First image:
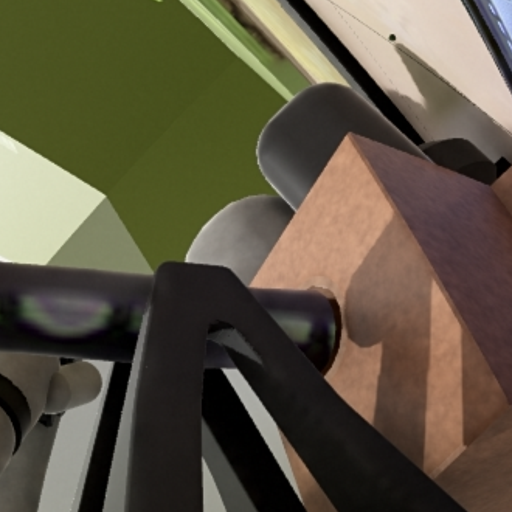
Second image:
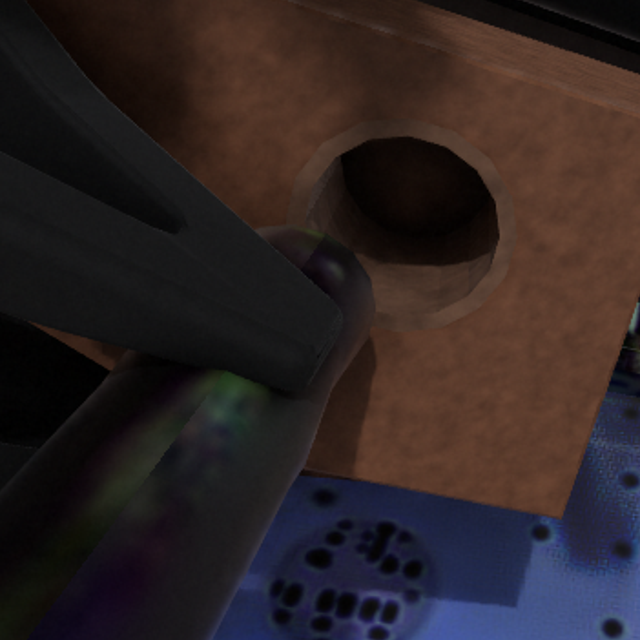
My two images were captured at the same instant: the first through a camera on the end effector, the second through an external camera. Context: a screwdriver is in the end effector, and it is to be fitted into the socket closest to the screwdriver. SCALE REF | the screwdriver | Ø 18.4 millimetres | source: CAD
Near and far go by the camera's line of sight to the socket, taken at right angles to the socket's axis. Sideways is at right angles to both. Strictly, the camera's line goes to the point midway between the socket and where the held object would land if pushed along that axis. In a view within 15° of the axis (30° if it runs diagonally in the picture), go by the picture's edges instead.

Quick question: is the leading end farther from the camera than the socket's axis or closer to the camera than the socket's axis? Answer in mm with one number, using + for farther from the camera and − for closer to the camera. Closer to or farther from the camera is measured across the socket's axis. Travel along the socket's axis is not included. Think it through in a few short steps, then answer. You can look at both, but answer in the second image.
The second image: leading end at [295, 299], socket at [404, 229]
The first image: leading end at [314, 335], socket at [310, 335]
Let g be the gap along the axis, d the offset away from the second image's camera, and s the offset to the right in the second image
s ≈ -8.9 mm
In the second image it looks 11.0 mm out along the axis: 0.3 g + 0.95 d + 0.11 s = 11.0
In the first image it looks -0.7 mm out along the axis: 0.83 g - 0.41 d + 0.38 s = -0.7
Solving: g = 8.2 mm, d = 10.0 mm
So: 10.0

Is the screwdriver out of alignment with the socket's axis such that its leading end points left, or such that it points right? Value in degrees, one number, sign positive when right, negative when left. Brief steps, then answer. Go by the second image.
Leading end at [295, 299]
50 mm back along its center line: [137, 522]
If it were straight, that would be at [172, 551]
The difference has a component of 42.2 px left
At about 15.41 px/mm, that's 42.2 / 15.41 = 2.7 mm
Its back end leans asin(2.7 / 50) = 3° that way, so its leading end points right
So: 3

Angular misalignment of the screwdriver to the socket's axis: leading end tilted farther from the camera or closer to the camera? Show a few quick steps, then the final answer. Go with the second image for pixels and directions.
If it were straight, the screwdriver would be seen about 23° from end-on
It's seen about 22° from end-on
Its back end leans 23 - 22 = 1° closer to the camera, so its leading end points farther from the camera
So: farther

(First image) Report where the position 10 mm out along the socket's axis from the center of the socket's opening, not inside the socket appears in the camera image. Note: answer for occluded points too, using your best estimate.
[274, 328]

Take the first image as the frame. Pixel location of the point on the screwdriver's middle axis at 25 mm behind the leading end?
[207, 324]

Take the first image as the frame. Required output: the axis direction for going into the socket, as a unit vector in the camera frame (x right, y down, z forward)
[0.85, 0.11, 0.52]

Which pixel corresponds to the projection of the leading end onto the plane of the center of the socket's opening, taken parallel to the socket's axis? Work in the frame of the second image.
[306, 275]

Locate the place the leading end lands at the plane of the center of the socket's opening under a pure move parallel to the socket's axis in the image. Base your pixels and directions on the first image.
[345, 340]
